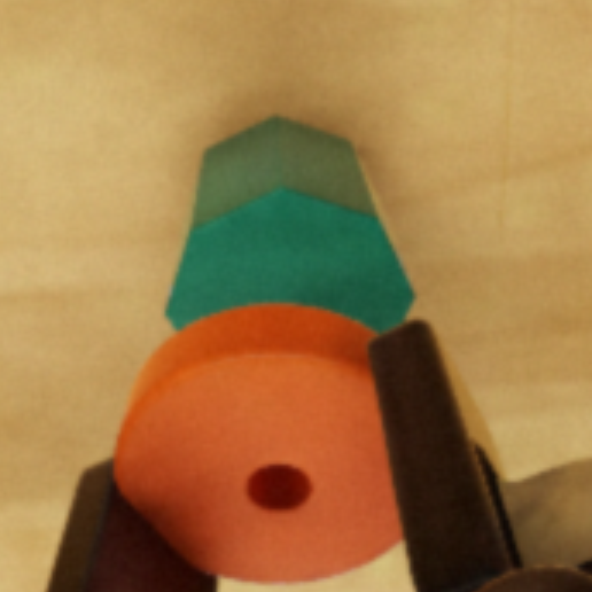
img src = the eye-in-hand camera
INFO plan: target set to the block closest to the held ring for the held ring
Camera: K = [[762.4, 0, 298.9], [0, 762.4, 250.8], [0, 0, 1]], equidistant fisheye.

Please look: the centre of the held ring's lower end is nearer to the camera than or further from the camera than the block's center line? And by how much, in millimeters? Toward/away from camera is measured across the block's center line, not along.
Nearer, 1 mm
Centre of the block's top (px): (289, 307)
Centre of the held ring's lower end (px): (276, 430)
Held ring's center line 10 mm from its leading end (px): (276, 486)
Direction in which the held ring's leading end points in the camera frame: [-0.02, -0.44, 0.90]
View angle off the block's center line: 31°
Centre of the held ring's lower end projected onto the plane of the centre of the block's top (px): (271, 302)
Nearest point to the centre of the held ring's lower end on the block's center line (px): (300, 436)
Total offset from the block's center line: 3 mm
